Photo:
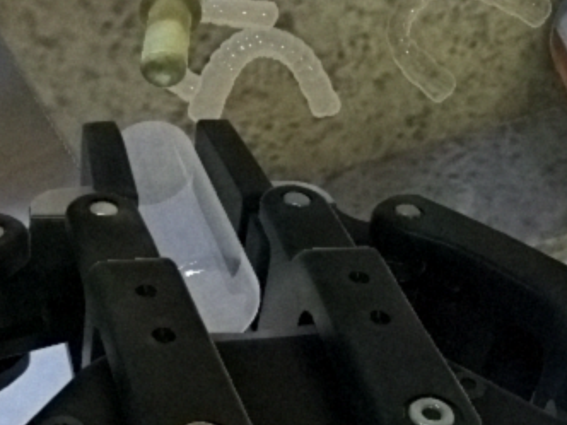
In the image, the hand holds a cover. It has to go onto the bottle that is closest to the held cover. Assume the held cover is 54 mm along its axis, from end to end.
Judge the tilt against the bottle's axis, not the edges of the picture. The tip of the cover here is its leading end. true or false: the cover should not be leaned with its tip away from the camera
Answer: true

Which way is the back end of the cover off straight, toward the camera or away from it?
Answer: Toward the camera, by 17°.

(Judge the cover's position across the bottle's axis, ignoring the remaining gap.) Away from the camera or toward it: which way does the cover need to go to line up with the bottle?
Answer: toward

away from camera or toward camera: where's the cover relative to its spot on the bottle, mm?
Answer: away from camera, 2 mm

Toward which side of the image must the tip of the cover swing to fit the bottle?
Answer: Right
